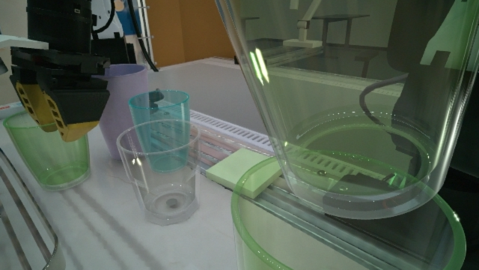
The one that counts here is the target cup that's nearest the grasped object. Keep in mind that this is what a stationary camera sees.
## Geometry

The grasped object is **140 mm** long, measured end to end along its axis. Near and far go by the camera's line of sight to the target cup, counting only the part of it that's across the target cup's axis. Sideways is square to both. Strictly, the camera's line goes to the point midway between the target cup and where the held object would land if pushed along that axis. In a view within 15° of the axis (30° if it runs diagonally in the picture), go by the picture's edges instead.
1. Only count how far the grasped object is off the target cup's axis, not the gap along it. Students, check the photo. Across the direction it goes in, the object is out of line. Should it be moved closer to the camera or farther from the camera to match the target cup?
Closer
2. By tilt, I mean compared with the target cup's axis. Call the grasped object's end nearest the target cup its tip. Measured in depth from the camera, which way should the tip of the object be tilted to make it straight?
Toward the camera
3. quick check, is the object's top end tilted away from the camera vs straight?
no
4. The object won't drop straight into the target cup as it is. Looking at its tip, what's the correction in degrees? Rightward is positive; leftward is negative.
-10.5°
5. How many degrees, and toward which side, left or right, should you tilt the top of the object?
10.5 degrees, right
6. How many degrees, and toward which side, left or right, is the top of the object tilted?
10.5 degrees, left
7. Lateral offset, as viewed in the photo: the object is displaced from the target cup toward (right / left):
Right
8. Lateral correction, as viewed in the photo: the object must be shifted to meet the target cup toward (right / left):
Left
